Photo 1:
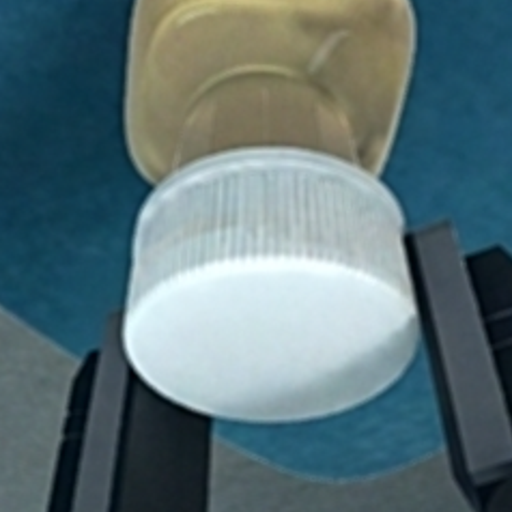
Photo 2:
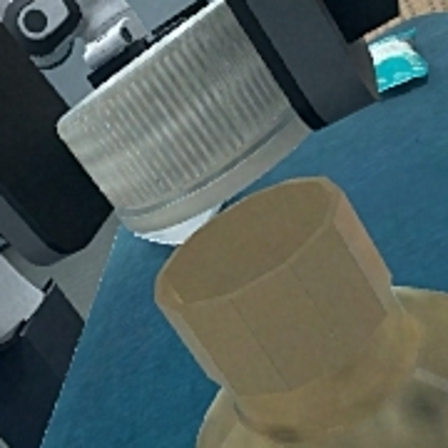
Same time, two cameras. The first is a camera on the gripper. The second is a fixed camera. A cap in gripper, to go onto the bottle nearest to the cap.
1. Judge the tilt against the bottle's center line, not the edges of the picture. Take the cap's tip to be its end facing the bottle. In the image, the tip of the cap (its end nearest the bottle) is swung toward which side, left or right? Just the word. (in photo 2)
right

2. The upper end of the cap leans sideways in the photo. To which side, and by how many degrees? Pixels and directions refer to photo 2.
Left, 3°

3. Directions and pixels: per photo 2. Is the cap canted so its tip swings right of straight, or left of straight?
Right

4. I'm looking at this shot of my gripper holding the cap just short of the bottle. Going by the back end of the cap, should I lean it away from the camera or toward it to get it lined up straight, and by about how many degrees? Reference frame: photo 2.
Away from the camera, 3°

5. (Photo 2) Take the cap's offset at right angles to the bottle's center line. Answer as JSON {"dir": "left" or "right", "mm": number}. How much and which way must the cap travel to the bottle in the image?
{"dir": "left", "mm": 4.7}

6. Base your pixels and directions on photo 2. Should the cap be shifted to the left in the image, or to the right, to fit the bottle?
It should be shifted to the left.

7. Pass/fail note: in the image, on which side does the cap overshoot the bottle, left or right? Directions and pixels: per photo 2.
Right

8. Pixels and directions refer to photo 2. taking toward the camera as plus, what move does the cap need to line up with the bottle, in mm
+3.8 mm

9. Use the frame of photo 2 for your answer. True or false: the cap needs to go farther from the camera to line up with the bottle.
False

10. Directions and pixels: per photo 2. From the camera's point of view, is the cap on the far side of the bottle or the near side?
The far side
